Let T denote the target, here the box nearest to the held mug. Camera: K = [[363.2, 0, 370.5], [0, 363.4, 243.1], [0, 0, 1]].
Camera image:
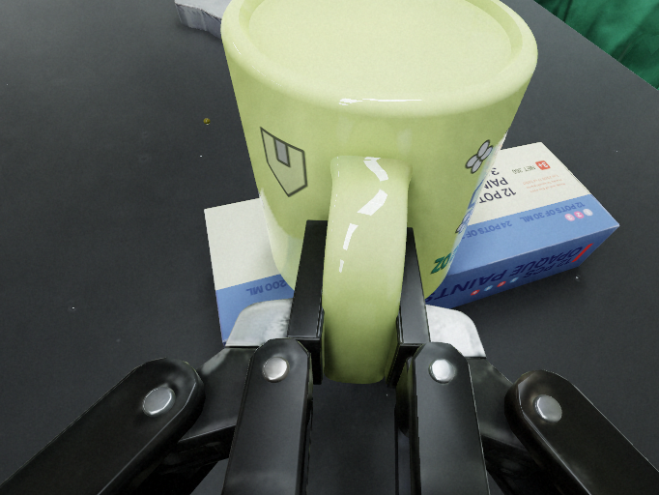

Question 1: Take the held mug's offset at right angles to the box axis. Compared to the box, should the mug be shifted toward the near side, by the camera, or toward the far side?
Toward the far side, 20.4 mm.
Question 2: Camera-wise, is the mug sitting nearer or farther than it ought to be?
nearer
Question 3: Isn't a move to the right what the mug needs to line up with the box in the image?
Yes
